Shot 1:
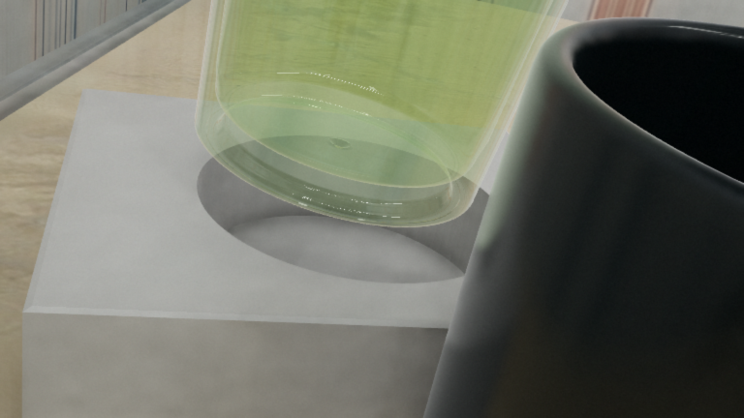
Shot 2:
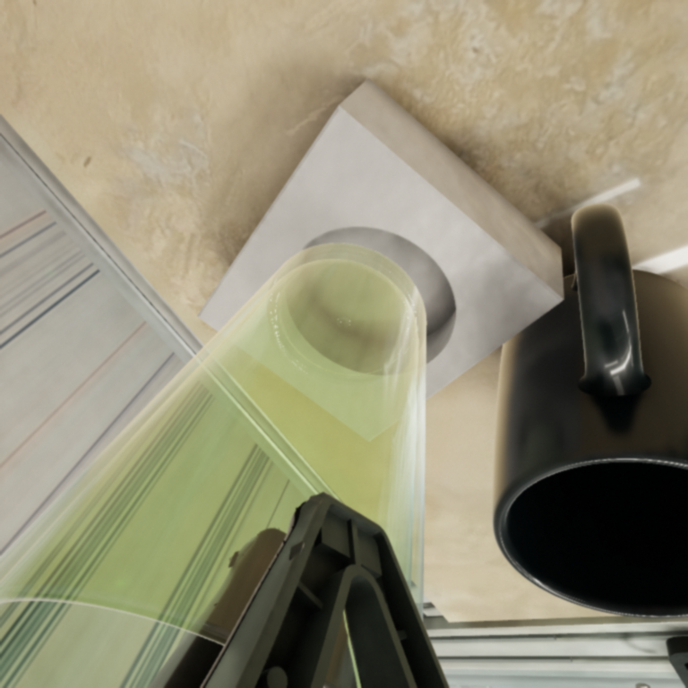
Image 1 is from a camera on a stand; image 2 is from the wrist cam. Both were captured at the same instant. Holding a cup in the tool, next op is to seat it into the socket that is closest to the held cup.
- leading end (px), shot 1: [336, 156]
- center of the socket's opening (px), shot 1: [356, 198]
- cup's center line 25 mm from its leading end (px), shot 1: [368, 46]
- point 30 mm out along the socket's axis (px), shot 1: [381, 64]
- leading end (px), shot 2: [345, 317]
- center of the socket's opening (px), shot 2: [367, 307]
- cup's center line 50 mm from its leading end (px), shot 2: [311, 399]
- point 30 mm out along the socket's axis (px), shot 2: [345, 355]
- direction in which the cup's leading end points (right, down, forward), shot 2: [0.21, -0.54, 0.82]
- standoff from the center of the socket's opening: 7 mm
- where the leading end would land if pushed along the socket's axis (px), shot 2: [350, 307]
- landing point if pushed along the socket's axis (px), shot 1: [330, 186]

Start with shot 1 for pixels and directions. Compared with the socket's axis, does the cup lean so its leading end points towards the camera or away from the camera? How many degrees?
towards, 1°

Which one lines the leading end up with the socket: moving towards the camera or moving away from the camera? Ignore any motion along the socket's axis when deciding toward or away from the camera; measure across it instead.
towards

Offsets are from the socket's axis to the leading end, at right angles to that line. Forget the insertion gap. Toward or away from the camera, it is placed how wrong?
Too far away from the camera

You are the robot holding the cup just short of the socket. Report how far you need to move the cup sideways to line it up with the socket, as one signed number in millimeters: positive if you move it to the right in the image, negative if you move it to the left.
+6 mm

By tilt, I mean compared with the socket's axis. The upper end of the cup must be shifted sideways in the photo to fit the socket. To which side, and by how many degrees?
Left, 6°

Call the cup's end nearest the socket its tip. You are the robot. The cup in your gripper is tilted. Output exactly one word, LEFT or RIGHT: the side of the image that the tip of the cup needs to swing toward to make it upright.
RIGHT

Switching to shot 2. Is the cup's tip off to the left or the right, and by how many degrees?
The left, 2°

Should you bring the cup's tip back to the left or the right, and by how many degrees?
The right, 2°
